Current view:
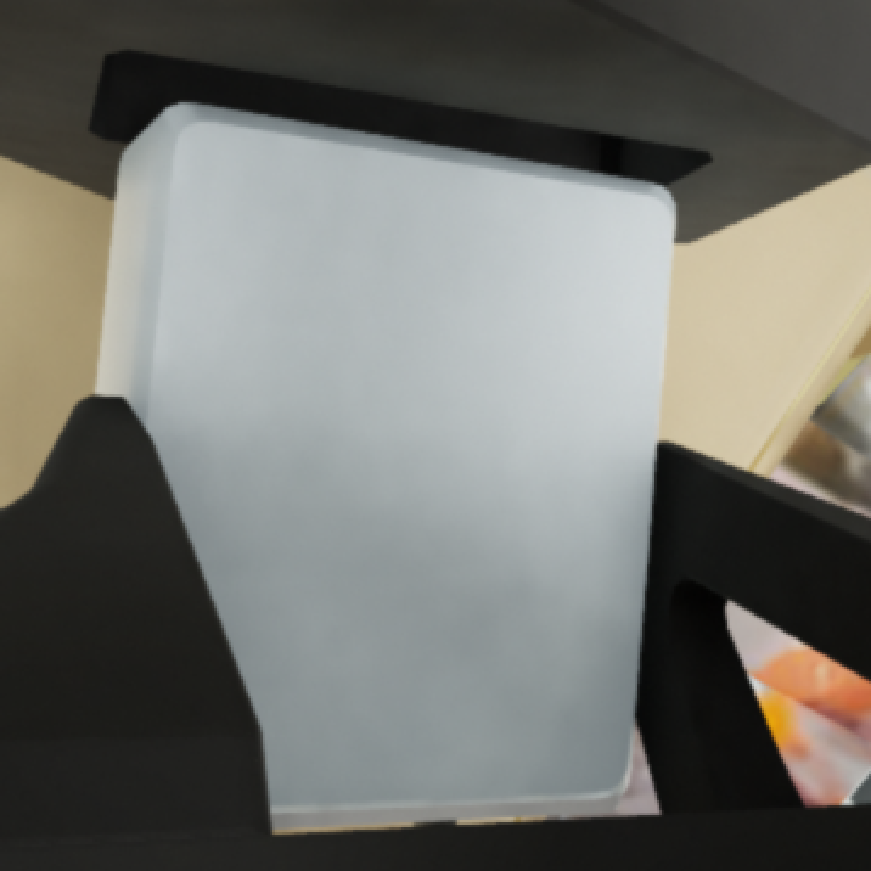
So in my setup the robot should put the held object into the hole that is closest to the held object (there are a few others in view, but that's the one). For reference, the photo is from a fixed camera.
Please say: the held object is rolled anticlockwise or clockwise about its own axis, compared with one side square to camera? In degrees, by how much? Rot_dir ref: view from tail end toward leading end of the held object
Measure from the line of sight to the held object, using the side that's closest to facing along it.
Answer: clockwise, 16°
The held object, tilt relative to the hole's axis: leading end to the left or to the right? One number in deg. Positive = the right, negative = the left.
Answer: 1
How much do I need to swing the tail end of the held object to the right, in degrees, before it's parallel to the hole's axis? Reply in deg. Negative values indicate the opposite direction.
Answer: 1
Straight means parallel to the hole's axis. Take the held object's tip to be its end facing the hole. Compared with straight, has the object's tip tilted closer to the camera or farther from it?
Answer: Closer to the camera.
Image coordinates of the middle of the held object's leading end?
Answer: (406, 156)
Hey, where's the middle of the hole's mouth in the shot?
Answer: (401, 145)
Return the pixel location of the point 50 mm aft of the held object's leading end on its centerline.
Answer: (355, 706)
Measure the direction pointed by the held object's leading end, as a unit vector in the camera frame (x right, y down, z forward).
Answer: [0.08, -0.99, 0.07]
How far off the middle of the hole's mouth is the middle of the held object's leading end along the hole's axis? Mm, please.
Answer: 1.1 mm
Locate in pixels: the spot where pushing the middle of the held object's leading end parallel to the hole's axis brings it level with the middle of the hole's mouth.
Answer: (407, 145)
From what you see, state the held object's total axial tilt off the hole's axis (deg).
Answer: 4°
